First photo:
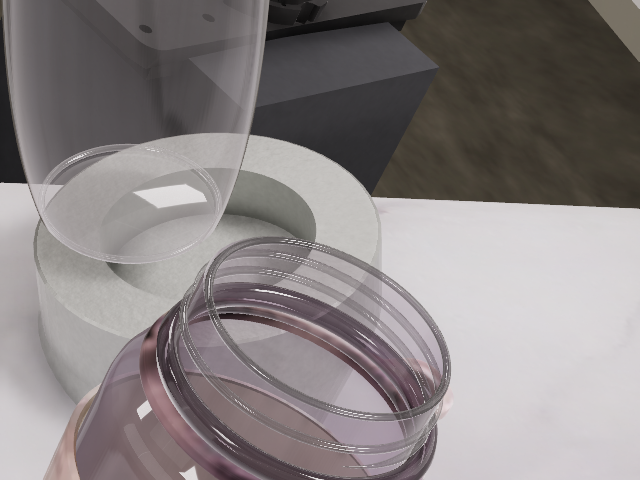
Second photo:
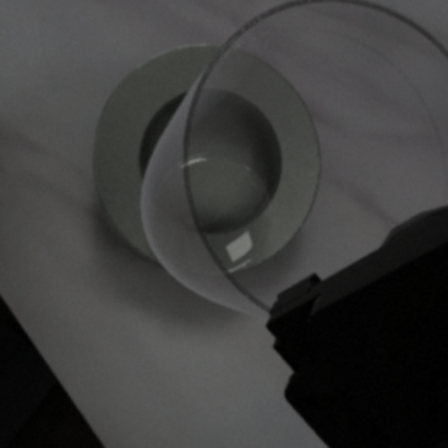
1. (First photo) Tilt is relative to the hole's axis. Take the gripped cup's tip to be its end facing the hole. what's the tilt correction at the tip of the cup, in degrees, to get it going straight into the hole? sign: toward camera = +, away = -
+3°
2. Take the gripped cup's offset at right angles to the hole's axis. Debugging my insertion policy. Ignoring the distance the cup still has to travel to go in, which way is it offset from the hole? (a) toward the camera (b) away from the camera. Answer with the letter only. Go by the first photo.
b
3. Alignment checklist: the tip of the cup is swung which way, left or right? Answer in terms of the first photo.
left
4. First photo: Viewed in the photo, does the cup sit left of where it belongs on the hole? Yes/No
Yes
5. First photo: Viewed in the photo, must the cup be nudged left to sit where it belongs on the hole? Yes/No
No
